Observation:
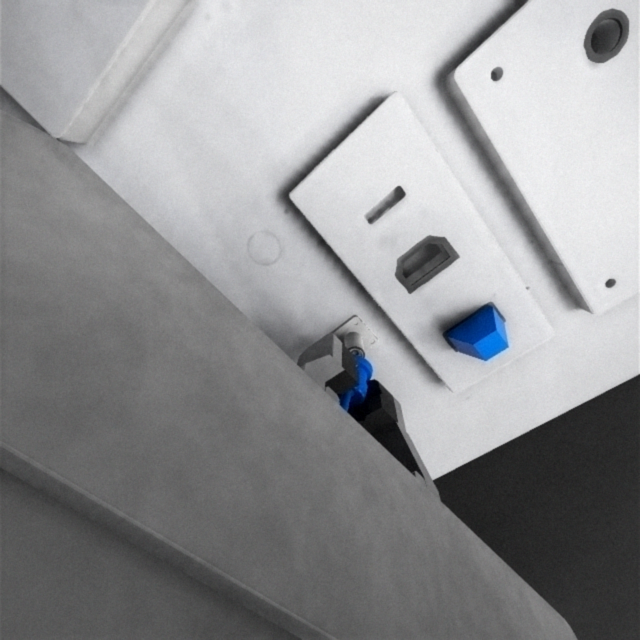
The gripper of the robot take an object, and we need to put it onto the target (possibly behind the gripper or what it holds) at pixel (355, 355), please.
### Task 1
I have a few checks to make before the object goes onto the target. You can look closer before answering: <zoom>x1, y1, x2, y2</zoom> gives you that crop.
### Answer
<zoom>300, 330, 410, 440</zoom>
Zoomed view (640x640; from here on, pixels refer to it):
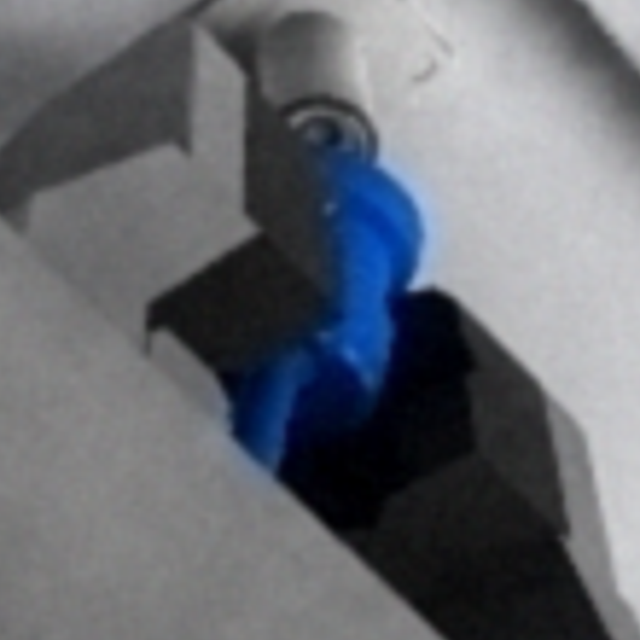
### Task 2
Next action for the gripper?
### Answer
Tilt the object's rear end 17° to the right and 14° toward the viewer, pivoting on its leading end. Shift the object 1.5 mm toward the viewer. Then push it straight on.
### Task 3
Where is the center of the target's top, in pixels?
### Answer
[320, 150]
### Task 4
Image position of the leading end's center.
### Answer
[321, 214]
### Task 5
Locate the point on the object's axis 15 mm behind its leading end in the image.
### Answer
[271, 383]
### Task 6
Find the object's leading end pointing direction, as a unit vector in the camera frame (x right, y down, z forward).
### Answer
[0.30, -0.61, 0.74]
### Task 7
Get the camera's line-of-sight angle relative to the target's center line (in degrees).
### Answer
30
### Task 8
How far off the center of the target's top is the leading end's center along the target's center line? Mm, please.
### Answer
6.3 mm
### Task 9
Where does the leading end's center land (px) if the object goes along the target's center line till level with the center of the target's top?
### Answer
[316, 168]
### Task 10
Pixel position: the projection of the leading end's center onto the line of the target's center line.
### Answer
[325, 195]
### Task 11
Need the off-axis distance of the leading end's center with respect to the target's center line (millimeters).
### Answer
1.5
